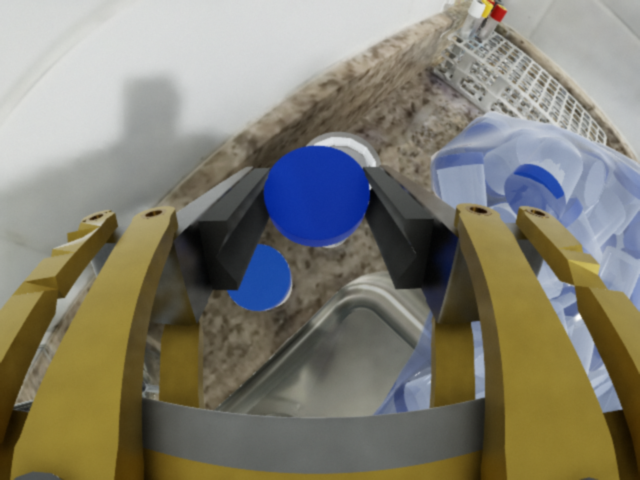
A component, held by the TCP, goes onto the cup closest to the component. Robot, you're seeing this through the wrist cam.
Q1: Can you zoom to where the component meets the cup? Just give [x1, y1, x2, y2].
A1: [180, 50, 460, 330]
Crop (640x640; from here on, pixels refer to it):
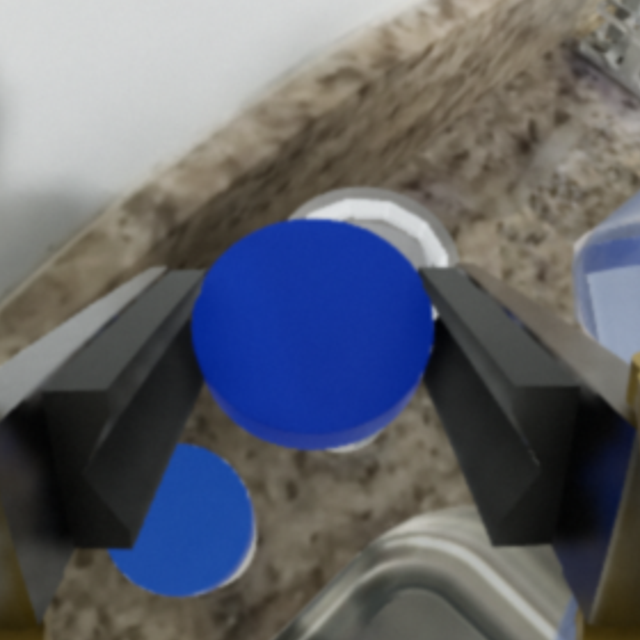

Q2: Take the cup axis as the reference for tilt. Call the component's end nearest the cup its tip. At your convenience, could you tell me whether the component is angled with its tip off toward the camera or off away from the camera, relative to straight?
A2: Toward

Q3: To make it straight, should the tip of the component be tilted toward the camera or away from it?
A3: The tip should be tilted 2° away from the camera.

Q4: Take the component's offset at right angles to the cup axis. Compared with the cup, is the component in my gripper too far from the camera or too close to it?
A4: It's too close to the camera.

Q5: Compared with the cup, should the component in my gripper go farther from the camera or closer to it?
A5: It should go farther from the camera.
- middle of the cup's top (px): [366, 266]
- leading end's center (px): [312, 339]
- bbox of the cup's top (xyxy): [281, 199, 448, 344]
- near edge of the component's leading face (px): [300, 449]
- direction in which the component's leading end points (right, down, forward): [-0.01, 0.29, 0.96]
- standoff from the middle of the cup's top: 12.7 mm
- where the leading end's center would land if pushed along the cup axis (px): [312, 362]
